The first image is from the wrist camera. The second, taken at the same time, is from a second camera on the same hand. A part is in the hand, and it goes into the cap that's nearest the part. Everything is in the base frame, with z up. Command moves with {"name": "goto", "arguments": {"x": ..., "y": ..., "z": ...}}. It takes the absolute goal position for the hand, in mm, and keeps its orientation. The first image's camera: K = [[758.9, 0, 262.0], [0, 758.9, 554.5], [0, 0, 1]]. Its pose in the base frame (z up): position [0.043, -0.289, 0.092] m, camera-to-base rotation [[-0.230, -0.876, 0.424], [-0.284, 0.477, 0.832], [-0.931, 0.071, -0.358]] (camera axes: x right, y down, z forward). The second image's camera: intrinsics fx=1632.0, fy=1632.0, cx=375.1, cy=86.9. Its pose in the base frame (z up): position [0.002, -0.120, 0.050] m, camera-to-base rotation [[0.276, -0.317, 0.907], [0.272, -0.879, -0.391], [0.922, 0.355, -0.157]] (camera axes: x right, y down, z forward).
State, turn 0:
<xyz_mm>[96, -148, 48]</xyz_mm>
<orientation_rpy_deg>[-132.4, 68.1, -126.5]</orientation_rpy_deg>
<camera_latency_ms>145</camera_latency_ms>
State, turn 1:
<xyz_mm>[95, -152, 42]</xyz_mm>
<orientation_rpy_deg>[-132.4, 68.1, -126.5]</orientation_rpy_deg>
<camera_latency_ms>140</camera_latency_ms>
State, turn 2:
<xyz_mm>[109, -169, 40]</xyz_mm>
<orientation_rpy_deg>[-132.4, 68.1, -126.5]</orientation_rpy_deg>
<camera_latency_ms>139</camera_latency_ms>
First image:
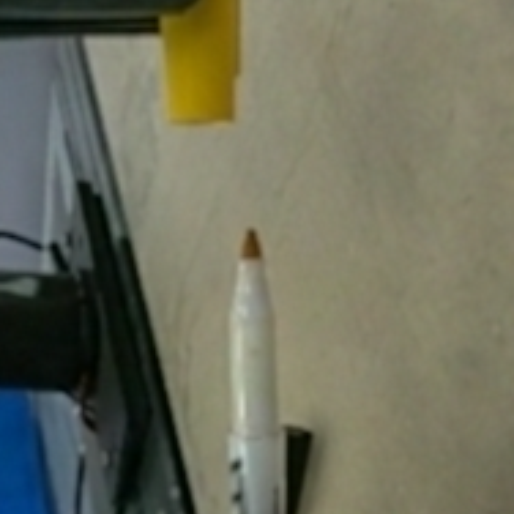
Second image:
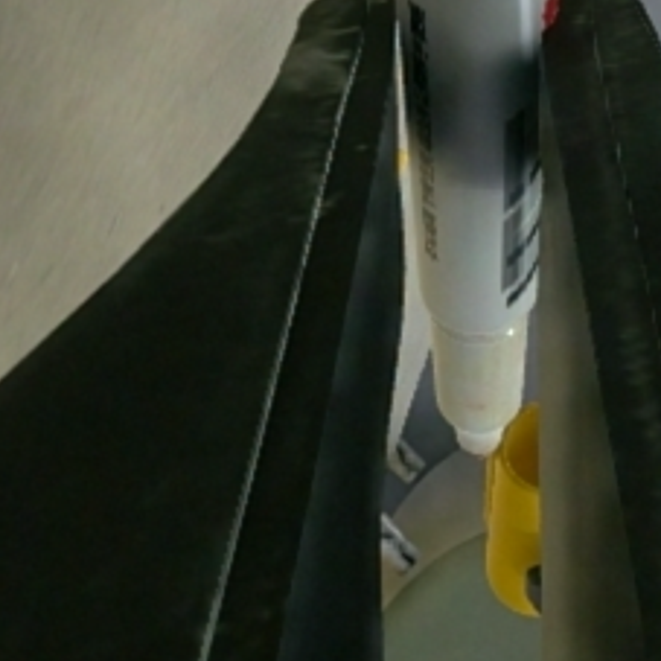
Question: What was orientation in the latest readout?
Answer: [-132.4, 68.1, -126.5]
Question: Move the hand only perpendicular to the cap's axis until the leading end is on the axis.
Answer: {"name": "goto", "arguments": {"x": 116, "y": -163, "z": 45}}
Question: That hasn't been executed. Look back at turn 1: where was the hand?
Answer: [95, -152, 42]
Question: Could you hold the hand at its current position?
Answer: {"name": "goto", "arguments": {"x": 109, "y": -169, "z": 40}}
